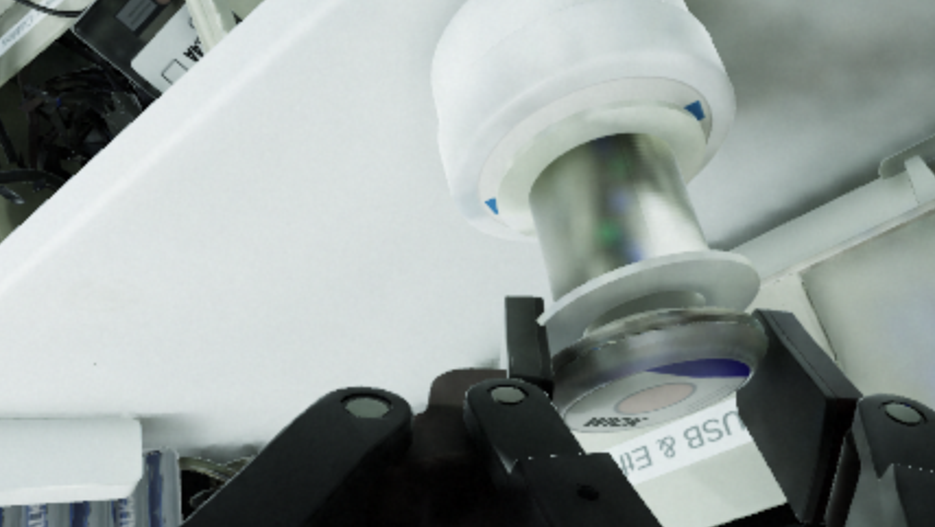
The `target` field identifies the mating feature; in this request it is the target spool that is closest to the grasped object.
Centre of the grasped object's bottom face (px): [637, 341]
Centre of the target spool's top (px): [645, 323]
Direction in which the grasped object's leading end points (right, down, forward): [-0.20, -0.87, 0.46]
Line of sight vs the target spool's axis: 69 degrees
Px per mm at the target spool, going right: 5.7
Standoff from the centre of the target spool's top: 0.8 mm
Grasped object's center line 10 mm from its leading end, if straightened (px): [653, 391]
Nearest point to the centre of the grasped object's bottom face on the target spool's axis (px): [646, 326]
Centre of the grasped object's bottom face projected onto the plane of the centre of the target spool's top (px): [636, 337]

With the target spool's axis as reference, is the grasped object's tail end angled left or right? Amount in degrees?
0 degrees

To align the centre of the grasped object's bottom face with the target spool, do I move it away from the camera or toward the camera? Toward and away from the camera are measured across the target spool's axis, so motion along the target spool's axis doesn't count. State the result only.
Toward

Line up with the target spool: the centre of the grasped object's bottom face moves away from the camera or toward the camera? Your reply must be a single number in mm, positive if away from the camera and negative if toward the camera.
-5.9

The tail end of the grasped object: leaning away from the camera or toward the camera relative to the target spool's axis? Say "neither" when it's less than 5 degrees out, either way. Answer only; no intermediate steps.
neither
